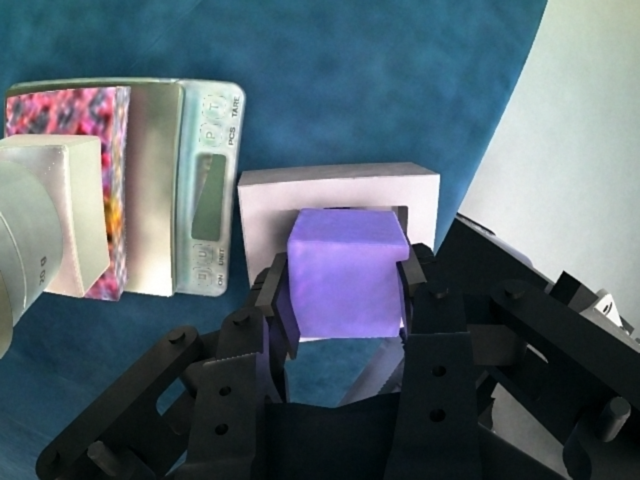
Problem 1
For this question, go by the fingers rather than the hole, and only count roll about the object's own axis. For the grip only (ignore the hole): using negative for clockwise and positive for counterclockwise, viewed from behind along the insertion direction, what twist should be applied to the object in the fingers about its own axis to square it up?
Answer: 10°
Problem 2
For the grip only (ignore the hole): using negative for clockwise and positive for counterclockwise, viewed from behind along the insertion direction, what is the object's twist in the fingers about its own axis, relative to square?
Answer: -10°
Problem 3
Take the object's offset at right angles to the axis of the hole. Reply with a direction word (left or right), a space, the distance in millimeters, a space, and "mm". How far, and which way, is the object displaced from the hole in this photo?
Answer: left 9.6 mm
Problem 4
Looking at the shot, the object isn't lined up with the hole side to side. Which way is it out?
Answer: Left
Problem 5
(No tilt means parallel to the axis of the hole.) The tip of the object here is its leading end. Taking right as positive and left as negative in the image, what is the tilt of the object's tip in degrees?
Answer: 13°
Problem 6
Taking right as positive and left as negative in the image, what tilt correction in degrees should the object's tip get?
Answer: -13°
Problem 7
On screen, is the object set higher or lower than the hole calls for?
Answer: higher
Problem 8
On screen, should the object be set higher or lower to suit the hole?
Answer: lower
